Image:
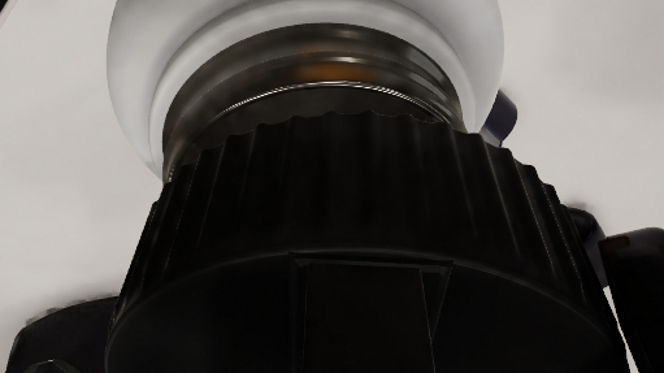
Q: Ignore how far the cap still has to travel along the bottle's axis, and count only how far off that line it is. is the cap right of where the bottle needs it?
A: yes
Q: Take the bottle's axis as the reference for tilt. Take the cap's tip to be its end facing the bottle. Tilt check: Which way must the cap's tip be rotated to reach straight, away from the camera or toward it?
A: The tip must be rotated 3.4° toward the camera.
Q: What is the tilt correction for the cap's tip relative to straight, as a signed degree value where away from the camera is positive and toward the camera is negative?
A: -3.4°
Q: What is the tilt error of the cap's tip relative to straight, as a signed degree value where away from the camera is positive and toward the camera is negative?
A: +3.4°
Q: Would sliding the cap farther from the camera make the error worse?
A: No
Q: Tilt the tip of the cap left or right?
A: Left
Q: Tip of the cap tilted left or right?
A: Right
